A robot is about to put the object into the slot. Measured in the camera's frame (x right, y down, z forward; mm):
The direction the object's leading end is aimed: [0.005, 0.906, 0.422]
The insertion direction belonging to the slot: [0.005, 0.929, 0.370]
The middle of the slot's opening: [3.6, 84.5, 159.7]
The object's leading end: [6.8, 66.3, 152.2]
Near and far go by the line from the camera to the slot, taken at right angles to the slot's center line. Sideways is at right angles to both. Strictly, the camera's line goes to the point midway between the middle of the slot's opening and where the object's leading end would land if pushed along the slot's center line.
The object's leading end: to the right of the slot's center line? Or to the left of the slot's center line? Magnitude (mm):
3.3 mm right
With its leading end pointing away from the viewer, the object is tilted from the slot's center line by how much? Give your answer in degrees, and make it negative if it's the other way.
+3.3
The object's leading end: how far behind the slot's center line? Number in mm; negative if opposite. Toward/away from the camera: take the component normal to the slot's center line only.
-0.1
